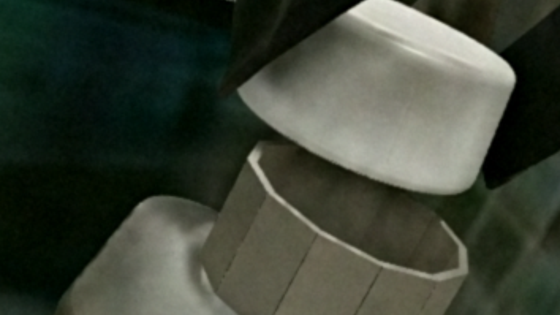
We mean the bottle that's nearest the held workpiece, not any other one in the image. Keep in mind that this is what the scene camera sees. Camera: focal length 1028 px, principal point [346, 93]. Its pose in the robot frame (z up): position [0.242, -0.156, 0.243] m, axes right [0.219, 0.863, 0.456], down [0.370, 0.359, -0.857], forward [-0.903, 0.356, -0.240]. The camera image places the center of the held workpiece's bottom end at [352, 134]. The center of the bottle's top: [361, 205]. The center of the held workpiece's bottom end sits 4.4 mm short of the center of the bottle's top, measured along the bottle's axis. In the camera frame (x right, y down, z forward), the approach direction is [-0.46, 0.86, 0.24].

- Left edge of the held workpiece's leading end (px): [235, 80]
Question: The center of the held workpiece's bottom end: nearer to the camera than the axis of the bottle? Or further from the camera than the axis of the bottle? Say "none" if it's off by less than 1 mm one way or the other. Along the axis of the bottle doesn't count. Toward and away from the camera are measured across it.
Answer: Further
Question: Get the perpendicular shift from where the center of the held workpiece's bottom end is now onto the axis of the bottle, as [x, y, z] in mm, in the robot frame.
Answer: [17.7, -0.8, 0.0]
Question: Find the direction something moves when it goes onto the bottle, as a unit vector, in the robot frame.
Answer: [0.00, 0.00, -1.00]
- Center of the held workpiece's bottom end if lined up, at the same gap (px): [374, 181]
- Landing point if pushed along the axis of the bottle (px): [340, 156]
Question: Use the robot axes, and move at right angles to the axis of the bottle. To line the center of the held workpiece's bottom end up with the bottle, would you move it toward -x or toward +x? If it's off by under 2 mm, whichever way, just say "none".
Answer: +x
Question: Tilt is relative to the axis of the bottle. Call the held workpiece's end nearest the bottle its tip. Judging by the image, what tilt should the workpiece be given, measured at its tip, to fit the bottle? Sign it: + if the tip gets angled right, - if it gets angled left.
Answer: -4.2°
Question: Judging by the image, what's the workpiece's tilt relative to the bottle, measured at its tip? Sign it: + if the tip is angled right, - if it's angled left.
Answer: 4.2°
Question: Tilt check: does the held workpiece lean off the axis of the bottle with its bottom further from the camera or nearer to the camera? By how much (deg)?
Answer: Nearer, 1.2 deg
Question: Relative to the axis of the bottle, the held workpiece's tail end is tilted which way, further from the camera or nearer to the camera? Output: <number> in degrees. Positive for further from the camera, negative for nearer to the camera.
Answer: +1.2
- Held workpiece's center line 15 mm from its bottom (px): [389, 51]
